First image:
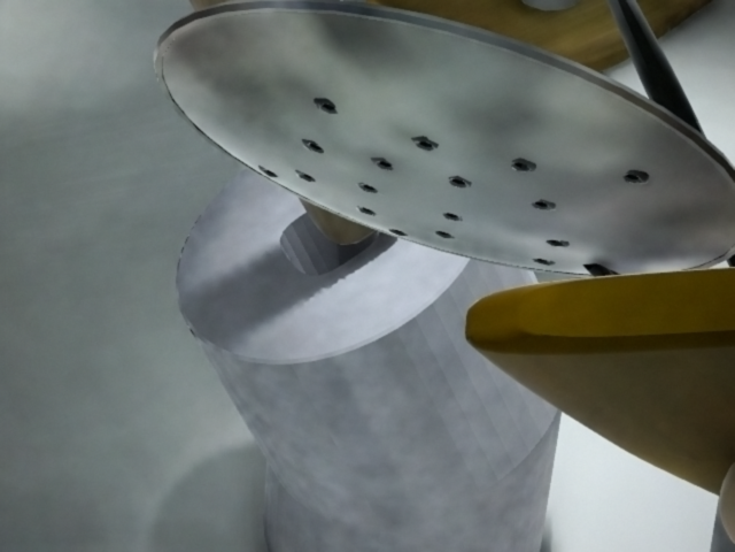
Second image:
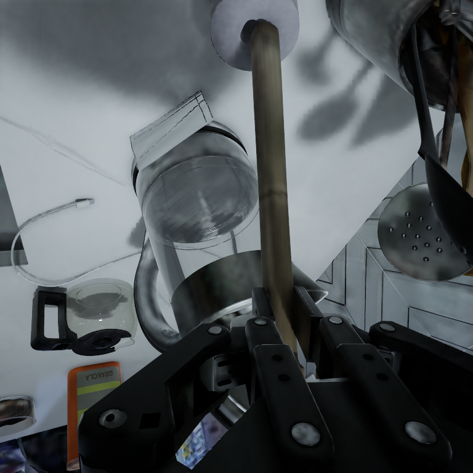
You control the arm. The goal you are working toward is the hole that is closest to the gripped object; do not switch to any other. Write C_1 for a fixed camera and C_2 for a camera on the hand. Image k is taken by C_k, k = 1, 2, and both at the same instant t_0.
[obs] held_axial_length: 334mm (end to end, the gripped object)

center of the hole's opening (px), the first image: (329, 234)
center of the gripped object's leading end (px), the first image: (362, 215)
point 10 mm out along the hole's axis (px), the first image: (311, 200)
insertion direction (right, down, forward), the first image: [0.35, 0.67, 0.65]
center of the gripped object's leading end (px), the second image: (264, 31)
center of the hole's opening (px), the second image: (254, 33)
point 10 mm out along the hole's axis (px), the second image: (254, 42)
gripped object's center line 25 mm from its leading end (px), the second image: (265, 56)
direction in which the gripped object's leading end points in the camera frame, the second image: [0.00, -0.94, 0.35]
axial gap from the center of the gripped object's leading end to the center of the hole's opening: 3.8 mm
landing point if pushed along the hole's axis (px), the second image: (264, 28)
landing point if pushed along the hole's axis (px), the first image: (368, 227)
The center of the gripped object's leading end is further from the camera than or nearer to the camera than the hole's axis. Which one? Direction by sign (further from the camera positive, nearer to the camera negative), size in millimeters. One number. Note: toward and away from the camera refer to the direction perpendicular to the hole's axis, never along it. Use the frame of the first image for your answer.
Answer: -3.8
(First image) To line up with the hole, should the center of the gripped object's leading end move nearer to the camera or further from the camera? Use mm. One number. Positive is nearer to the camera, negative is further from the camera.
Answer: -3.8
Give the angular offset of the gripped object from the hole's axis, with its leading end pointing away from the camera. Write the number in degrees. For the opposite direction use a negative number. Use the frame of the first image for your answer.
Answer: 1
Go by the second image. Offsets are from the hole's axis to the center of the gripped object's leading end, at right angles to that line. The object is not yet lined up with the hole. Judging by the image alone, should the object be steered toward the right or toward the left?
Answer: Toward the left
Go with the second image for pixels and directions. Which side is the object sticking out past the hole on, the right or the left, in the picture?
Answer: right
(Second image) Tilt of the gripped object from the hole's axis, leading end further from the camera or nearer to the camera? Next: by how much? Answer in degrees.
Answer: 1° nearer
